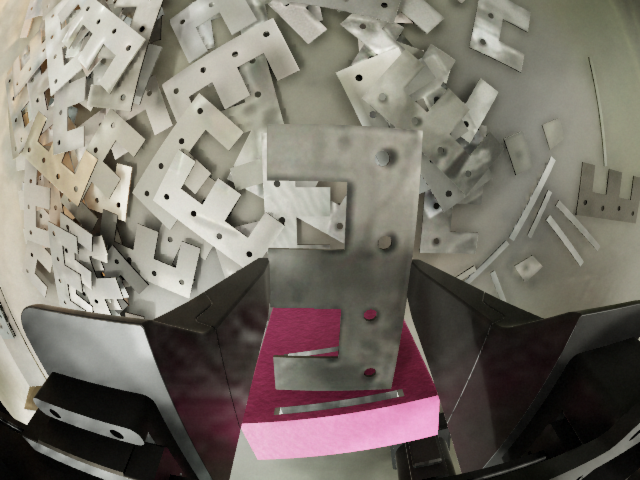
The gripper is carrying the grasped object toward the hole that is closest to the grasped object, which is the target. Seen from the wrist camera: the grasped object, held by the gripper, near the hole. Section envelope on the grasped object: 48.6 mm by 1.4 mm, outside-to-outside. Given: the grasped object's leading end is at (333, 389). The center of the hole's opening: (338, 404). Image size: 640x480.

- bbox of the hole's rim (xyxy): [279, 390, 398, 414]
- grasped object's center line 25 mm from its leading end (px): (336, 342)
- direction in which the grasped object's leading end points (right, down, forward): [-0.02, 0.96, 0.29]
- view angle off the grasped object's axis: 46°
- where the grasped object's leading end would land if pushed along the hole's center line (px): (336, 401)
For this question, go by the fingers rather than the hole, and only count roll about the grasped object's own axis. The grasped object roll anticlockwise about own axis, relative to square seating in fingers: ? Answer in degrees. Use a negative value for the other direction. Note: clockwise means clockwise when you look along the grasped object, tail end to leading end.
-1
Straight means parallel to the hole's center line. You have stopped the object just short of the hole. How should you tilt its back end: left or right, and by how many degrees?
Left, 12°
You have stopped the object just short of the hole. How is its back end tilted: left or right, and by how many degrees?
Right, 12°
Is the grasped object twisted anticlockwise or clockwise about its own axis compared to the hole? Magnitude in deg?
1° anticlockwise
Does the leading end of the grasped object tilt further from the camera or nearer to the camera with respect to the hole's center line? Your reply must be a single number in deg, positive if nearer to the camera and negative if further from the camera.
-3
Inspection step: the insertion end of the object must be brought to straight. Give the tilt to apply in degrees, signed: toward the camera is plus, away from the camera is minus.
3°
